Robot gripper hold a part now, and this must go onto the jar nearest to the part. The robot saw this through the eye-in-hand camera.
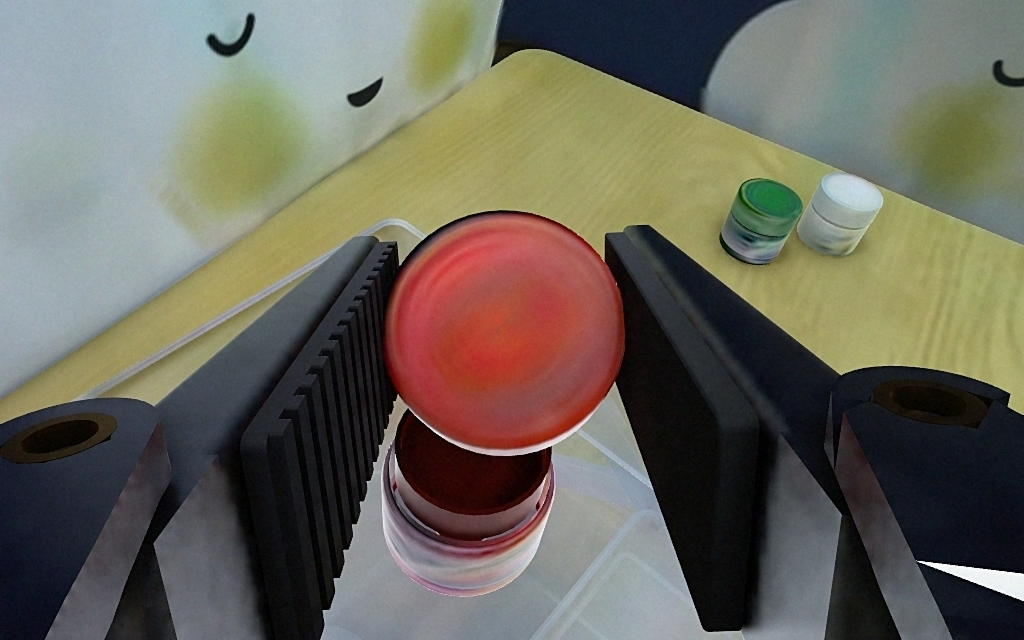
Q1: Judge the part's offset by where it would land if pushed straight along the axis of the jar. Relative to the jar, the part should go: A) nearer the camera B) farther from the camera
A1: A
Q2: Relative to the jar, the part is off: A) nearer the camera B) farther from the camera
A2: B
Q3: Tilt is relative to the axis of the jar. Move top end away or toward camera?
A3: away
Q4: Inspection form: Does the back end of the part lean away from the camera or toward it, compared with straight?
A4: The back end leans 30° toward the camera.
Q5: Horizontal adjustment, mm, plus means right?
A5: -2.4 mm
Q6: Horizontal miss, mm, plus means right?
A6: 2.4 mm
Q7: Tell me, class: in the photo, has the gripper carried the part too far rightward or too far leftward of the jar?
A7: It has carried it too far rightward.
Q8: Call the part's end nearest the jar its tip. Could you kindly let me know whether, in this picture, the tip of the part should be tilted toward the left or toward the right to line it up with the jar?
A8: The tip should be tilted toward the left.
